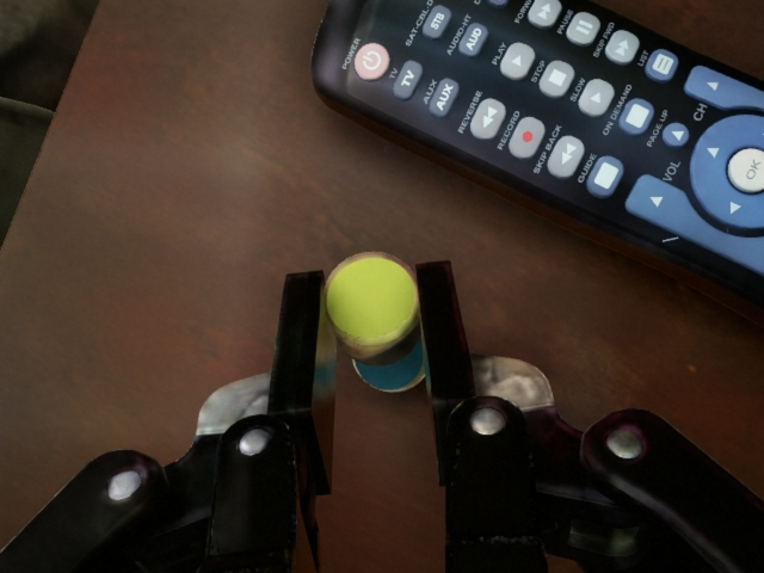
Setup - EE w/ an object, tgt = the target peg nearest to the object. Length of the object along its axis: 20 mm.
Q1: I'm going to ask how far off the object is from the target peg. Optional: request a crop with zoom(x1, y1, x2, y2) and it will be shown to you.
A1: zoom(280, 220, 480, 420)
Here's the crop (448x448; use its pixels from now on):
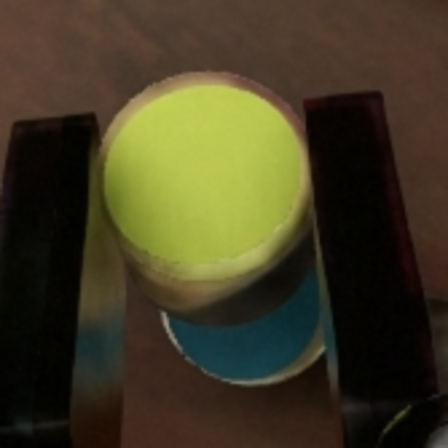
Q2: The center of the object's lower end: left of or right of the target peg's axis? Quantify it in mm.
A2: left, 2 mm
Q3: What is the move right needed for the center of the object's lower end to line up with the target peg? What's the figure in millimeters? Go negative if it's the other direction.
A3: 2
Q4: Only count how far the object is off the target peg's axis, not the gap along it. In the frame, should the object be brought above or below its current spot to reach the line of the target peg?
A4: Below
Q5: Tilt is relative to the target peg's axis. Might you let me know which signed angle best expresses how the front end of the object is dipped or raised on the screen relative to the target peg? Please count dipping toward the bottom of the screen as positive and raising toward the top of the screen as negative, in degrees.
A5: +10°
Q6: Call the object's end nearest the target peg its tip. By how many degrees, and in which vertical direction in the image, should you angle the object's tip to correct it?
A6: 10° up
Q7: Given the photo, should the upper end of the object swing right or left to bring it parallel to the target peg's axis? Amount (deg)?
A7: right, 1°
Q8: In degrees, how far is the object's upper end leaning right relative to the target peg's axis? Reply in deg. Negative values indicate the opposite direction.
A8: -1
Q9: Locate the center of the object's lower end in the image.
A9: (220, 233)
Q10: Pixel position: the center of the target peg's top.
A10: (249, 291)
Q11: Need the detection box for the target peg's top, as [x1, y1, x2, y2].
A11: [157, 201, 340, 383]
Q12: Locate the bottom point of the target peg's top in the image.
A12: (249, 384)
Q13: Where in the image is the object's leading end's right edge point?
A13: (319, 232)
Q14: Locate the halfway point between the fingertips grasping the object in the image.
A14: (211, 192)
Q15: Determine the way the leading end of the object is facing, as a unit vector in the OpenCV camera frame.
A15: [0.06, 0.31, 0.95]
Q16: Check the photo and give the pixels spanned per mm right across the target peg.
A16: 10.2
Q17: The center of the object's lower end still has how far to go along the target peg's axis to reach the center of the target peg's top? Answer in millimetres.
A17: Hard to tell when looking along the axis: roughly 0 to 16 mm. A side view would help.
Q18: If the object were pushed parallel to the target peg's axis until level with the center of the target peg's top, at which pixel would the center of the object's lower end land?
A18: (225, 243)
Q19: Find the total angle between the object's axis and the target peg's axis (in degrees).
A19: 10°
